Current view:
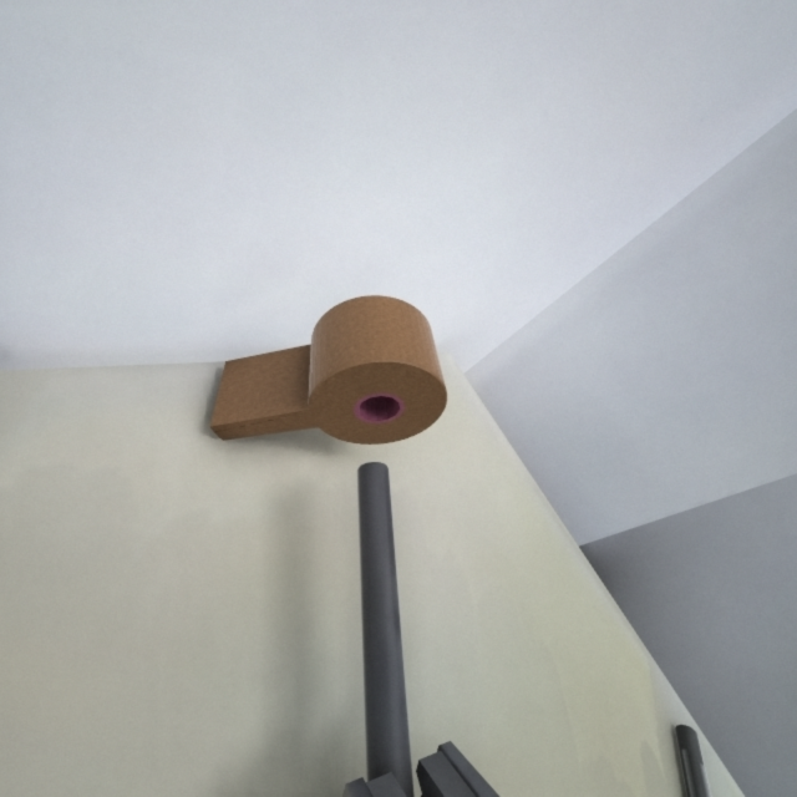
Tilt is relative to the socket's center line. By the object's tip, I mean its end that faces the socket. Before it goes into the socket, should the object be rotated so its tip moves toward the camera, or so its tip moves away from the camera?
It should be rotated so its tip moves away from the camera.
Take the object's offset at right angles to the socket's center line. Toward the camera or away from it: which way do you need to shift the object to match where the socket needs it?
Toward
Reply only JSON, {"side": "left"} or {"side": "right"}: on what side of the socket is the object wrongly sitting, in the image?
{"side": "left"}
